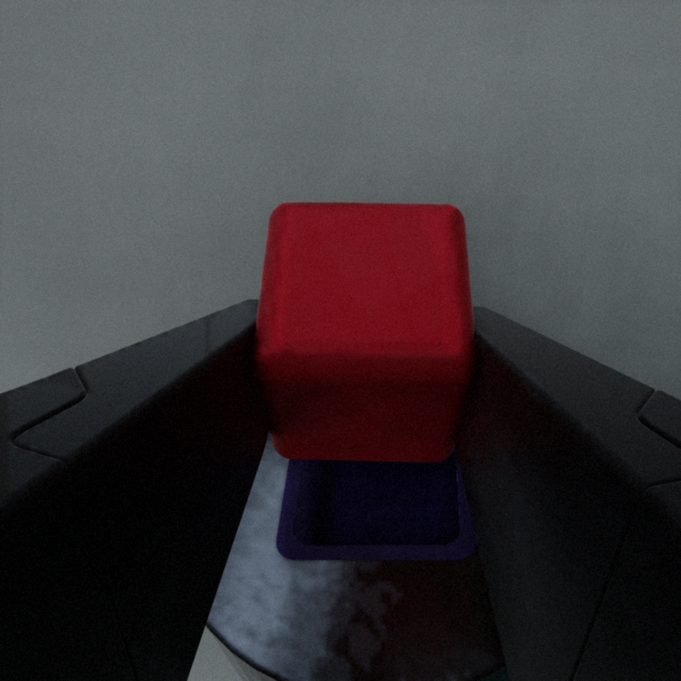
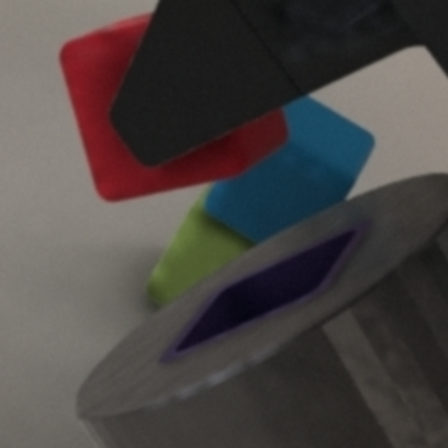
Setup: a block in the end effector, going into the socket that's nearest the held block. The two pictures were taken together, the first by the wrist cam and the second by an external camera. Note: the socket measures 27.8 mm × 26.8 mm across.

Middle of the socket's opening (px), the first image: (377, 470)
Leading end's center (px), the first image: (363, 384)
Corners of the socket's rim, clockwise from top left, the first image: (309, 410), (453, 405), (461, 544), (290, 545)
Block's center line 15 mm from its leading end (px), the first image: (364, 329)
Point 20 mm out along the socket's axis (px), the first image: (363, 393)
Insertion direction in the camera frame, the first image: [0.14, 0.71, 0.68]
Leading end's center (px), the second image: (197, 175)
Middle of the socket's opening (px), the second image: (266, 290)
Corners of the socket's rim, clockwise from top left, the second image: (223, 288), (360, 225), (315, 291), (170, 356)
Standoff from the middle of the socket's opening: 21.6 mm
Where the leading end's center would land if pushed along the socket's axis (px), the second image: (265, 290)
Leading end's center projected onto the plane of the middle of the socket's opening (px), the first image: (379, 469)
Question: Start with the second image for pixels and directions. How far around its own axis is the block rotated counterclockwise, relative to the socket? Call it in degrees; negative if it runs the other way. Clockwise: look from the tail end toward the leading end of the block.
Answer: 1.3
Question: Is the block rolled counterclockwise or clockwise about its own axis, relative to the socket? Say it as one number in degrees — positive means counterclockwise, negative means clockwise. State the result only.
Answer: 1.3
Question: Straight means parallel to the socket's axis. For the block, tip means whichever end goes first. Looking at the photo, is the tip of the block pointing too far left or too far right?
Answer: It's pointing too far left.
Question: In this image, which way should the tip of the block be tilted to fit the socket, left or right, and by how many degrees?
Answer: Right, 15.2 degrees
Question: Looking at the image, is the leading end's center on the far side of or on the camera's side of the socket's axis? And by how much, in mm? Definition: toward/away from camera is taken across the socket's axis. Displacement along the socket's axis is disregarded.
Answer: 0.3 mm to the far side
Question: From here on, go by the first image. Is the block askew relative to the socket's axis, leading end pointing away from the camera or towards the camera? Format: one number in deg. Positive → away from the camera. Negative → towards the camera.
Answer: 14.3
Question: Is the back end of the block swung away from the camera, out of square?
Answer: No
